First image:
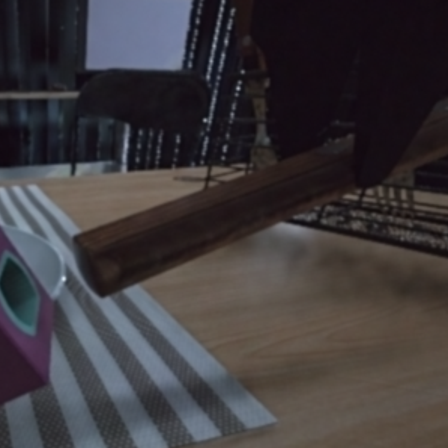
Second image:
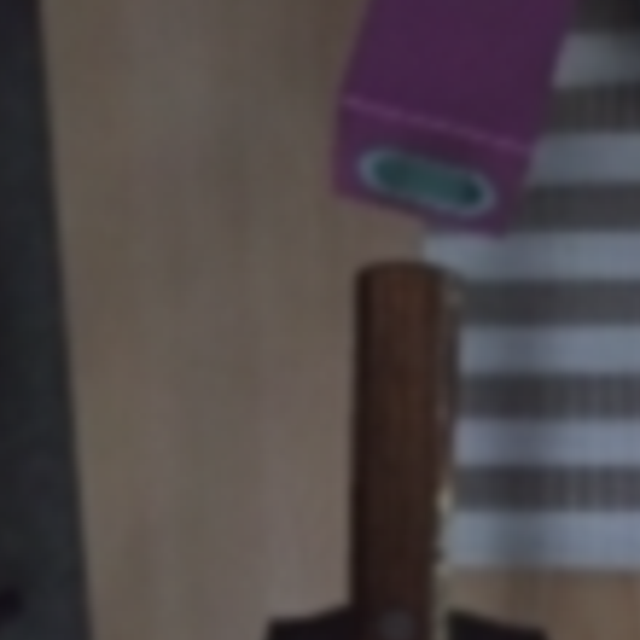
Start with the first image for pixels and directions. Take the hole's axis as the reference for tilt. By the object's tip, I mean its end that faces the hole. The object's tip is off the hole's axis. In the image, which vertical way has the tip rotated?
Up
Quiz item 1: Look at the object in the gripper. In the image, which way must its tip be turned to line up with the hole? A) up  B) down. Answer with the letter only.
B
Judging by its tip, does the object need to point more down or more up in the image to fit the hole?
down
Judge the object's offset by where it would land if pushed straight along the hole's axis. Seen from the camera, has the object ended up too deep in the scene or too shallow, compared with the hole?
Too deep
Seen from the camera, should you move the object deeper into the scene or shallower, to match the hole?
Shallower
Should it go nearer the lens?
Yes
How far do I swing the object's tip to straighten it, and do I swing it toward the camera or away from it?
18°, away from the camera
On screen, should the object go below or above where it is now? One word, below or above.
above
